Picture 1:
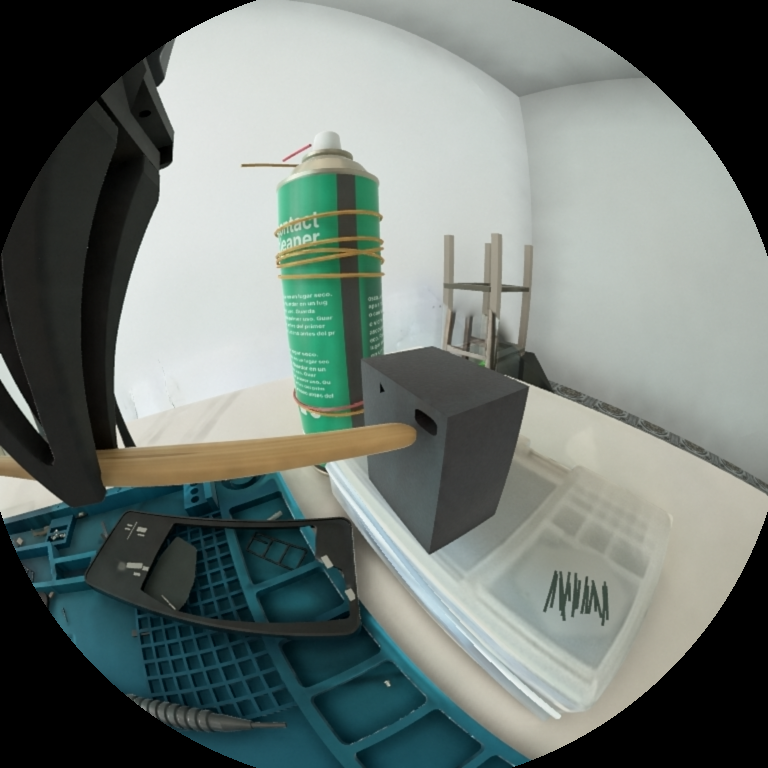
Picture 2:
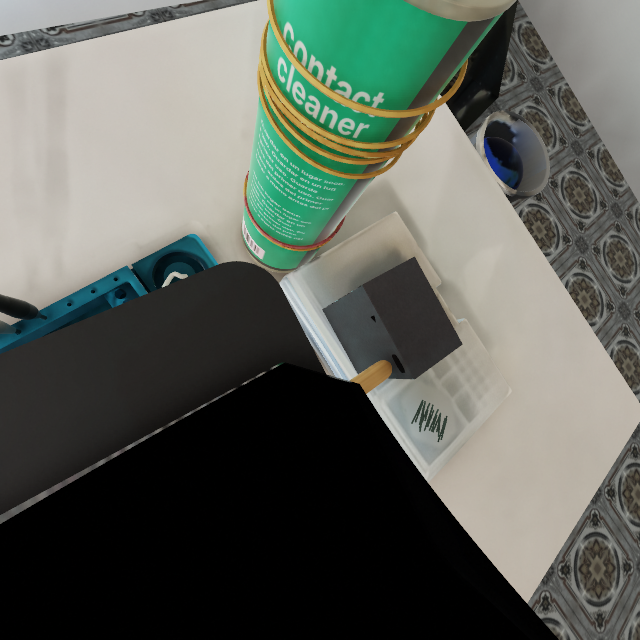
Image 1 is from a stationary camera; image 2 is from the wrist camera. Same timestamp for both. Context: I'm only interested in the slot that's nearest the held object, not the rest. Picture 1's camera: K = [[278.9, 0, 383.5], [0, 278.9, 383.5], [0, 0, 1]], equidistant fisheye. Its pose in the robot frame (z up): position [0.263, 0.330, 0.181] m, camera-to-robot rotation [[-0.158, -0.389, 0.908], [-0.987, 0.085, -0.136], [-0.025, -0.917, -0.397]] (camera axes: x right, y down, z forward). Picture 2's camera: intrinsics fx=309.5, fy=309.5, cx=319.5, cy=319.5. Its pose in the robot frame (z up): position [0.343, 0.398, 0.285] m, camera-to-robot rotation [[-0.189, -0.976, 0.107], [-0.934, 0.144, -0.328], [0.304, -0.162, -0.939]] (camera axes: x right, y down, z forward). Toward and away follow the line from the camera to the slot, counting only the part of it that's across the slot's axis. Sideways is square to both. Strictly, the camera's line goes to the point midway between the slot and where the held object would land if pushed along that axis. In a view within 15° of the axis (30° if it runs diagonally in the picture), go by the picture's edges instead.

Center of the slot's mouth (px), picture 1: (425, 422)
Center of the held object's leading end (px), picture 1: (413, 431)
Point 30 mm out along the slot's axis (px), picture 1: (327, 452)
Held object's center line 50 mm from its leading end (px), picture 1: (236, 457)
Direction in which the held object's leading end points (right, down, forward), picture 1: [0.89, -0.07, 0.46]
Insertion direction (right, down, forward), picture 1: [0.88, -0.21, 0.43]
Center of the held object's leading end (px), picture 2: (389, 364)
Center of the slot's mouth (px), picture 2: (398, 363)
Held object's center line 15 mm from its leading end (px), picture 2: (370, 378)
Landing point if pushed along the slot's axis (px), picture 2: (394, 361)
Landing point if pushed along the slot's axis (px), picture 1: (422, 428)

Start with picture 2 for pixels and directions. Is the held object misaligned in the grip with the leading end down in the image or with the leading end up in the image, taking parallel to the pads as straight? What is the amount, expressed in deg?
0°

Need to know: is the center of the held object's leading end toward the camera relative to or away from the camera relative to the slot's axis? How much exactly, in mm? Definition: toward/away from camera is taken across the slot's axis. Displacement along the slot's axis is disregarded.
Away, 2.7 mm

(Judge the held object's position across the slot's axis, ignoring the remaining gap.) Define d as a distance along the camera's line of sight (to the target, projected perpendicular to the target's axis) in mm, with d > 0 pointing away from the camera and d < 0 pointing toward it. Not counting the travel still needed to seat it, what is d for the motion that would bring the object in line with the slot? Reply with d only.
-2.7

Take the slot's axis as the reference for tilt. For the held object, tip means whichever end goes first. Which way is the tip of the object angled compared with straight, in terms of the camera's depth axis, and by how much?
Away from the camera, 8°

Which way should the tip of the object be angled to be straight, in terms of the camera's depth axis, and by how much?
Toward the camera, 8°
